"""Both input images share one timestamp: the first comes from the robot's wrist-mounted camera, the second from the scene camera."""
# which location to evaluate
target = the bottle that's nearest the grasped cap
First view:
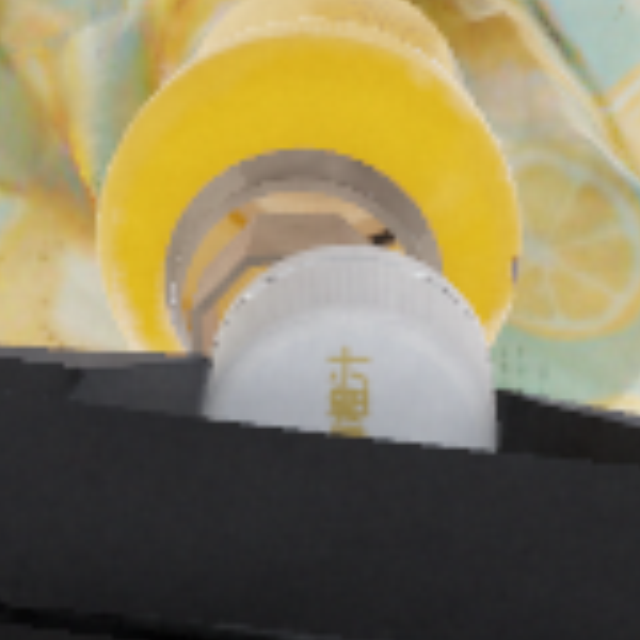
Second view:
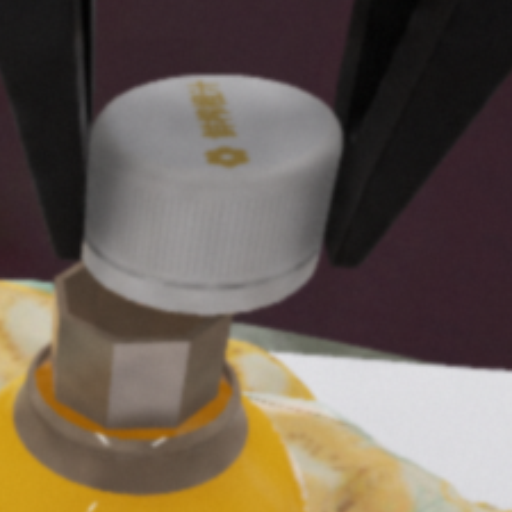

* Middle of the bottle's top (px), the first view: x=294, y=352
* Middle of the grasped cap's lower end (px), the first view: x=350, y=376
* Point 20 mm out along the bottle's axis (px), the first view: x=285, y=424
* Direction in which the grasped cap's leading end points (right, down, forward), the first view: [-0.03, -0.34, 0.94]
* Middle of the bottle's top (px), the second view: x=140, y=293
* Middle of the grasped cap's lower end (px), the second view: x=194, y=248
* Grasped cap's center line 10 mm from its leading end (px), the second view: x=204, y=185
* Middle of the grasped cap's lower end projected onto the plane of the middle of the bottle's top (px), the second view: x=187, y=292
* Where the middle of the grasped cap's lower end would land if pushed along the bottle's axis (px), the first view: x=351, y=352
